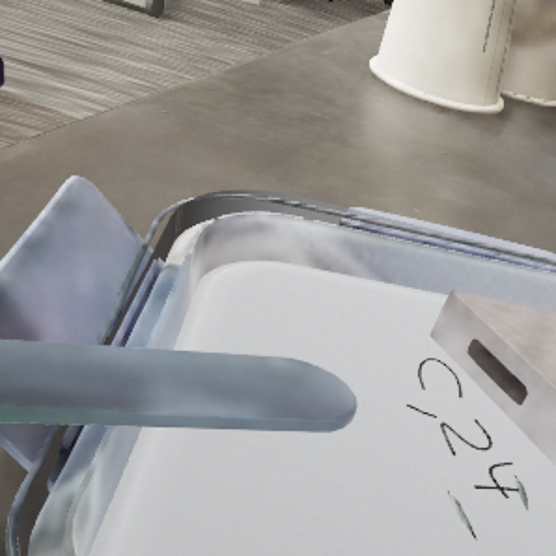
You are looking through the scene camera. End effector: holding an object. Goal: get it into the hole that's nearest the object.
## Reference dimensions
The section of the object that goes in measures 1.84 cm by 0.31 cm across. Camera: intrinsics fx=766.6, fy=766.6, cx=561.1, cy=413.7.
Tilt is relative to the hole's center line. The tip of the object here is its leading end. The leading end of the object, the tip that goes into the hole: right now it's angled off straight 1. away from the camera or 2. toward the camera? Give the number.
2
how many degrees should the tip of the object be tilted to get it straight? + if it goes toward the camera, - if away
-5.6°
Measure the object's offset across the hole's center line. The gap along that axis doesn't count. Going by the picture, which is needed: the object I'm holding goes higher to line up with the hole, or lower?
higher
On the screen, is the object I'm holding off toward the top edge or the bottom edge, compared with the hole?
bottom
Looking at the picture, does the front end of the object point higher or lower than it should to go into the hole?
higher
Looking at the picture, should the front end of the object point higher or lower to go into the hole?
lower
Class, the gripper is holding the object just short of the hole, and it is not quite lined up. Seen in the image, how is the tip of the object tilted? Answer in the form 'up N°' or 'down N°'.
up 3.6°
